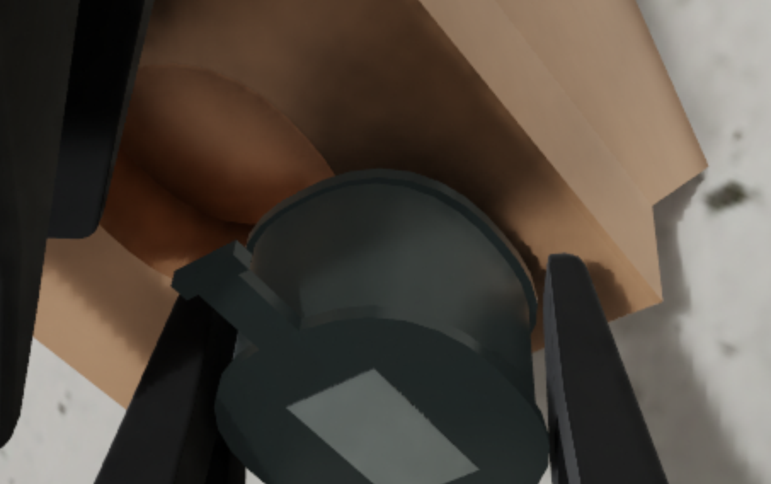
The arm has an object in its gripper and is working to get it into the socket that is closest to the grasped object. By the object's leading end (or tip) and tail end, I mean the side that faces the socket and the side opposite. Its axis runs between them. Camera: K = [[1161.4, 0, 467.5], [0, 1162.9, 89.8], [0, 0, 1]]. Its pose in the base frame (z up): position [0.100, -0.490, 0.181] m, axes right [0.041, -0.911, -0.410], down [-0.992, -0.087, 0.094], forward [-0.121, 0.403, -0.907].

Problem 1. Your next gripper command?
Tilt the object's tail end 3° left, pivoting on its leading end. Shift the object 22.8 mm left and 0.7 mm towards the camera. Then slide it straight in.
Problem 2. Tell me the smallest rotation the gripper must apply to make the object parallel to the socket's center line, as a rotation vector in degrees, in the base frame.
[-3, 0, -2]
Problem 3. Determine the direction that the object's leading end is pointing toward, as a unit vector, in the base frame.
[0.49, 0.39, -0.78]
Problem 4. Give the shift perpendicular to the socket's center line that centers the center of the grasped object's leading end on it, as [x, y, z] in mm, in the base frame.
[5.2, 19.2, 11.1]
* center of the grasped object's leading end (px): (393, 284)
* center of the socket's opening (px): (204, 188)
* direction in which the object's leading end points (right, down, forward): [-0.02, -0.60, 0.80]
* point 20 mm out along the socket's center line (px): (157, 323)
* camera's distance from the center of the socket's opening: 13.5 cm
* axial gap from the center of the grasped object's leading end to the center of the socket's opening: 7.6 mm
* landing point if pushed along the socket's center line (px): (399, 235)
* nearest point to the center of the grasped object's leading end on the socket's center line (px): (187, 235)
